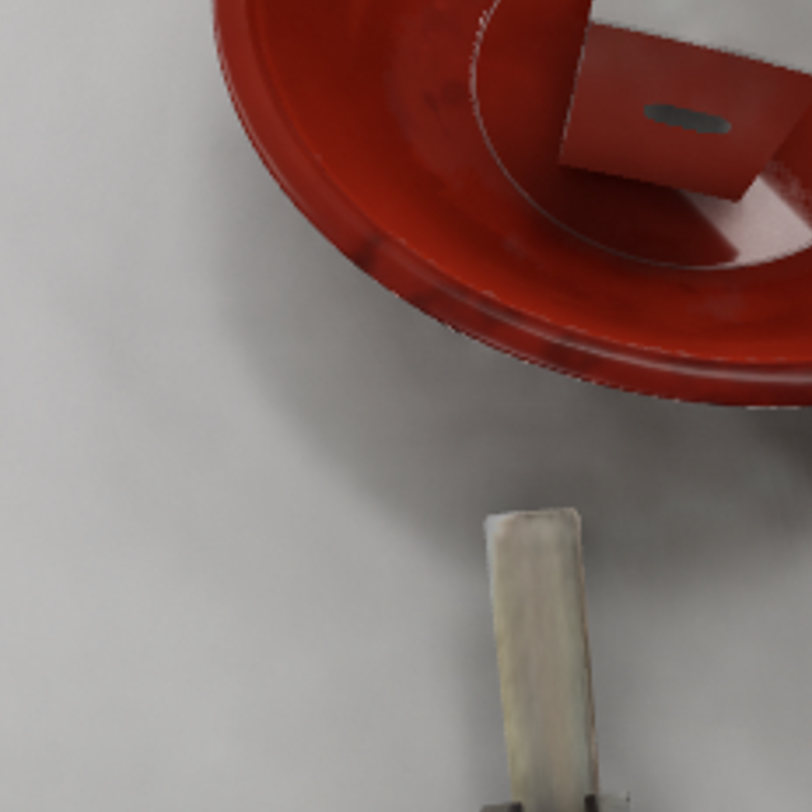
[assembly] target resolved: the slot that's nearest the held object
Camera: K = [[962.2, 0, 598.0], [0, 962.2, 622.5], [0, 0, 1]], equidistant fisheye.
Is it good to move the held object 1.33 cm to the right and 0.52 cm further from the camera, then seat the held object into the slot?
No. Tilt the held object's tail end 14.5° to the left, pivoting on its leading end. Then make that move, and push it straight in.

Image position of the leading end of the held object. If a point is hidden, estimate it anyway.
[531, 511]

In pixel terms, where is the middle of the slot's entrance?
[686, 119]

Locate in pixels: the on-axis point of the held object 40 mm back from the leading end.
[555, 782]

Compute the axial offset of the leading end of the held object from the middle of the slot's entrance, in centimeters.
6.99 cm

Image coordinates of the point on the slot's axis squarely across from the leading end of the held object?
[619, 529]

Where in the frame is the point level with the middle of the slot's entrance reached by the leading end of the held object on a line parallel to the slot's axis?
[609, 90]
